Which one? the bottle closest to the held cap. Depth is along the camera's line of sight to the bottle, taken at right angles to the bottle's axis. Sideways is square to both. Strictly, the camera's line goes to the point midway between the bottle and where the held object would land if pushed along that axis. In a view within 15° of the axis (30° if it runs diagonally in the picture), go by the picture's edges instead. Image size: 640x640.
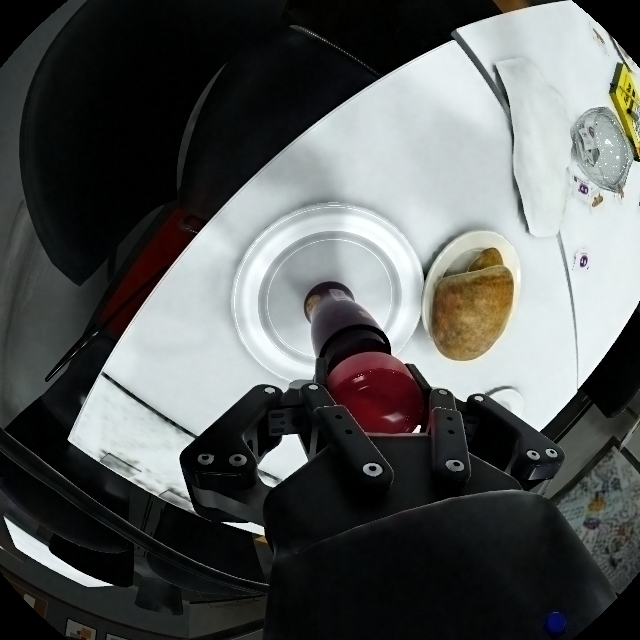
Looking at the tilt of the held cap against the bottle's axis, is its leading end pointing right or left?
right

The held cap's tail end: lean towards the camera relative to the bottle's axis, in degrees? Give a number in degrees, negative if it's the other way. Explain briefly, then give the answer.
Leading end at (369, 393)
20 mm back along its center line: (374, 413)
If it were straight, that would be at (380, 417)
The difference has a component of 5.6 px towards the camera
At about 1.31 px/mm, that's 5.6 / 1.31 = 4.3 mm
Its tail end leans asin(4.3 / 20) = 12° that way, so its leading end points away from the camera
So: 12
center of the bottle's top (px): (360, 368)
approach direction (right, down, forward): [-0.16, -0.41, 0.90]
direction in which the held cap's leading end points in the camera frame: [0.02, -0.27, 0.96]
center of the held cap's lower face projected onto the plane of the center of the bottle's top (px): (357, 369)
